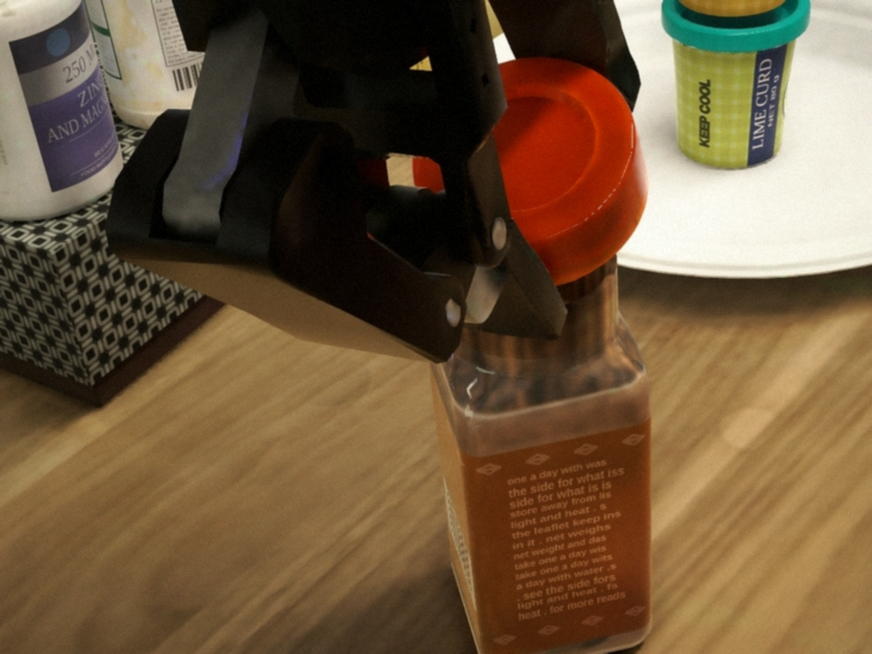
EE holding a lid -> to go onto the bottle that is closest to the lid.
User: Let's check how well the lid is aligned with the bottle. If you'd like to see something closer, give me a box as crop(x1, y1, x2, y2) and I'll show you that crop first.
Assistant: crop(400, 0, 760, 360)
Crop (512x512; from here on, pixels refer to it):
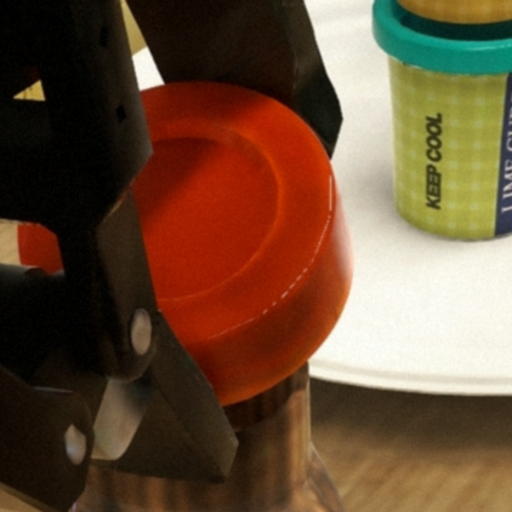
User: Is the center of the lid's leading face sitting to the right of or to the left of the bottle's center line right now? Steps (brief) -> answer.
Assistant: Bottom at [195, 274], bottle at [181, 372]
Gap along the axis ≈ 17.7 mm
Pushed straight on, it lands at [200, 378]
Its miss has a component of 19.1 px to the right
Scale that way ≈ 6.9 px/mm
Offset = 19.1 / 6.9 = 2.8 mm
So: Right
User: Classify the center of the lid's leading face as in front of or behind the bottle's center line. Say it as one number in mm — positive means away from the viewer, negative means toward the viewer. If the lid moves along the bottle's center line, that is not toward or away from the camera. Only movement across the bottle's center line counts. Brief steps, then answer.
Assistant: Bottom at [195, 274], bottle at [181, 372]
Gap along the axis ≈ 17.7 mm
Pushed straight on, it lands at [200, 378]
Its miss has a component of 6.9 px toward the viewer
Scale that way ≈ 3.86 px/mm
Offset = 6.9 / 3.86 = 1.8 mm
So: -1.8
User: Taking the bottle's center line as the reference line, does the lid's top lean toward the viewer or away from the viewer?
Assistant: Toward
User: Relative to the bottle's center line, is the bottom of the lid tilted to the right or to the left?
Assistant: Right
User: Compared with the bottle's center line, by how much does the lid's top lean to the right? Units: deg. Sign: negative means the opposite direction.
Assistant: -9
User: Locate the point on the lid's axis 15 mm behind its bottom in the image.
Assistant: [174, 214]
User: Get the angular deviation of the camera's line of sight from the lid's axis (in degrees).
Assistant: 34°
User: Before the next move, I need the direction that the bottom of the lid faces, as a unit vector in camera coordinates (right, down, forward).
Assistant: [0.25, 0.45, 0.86]
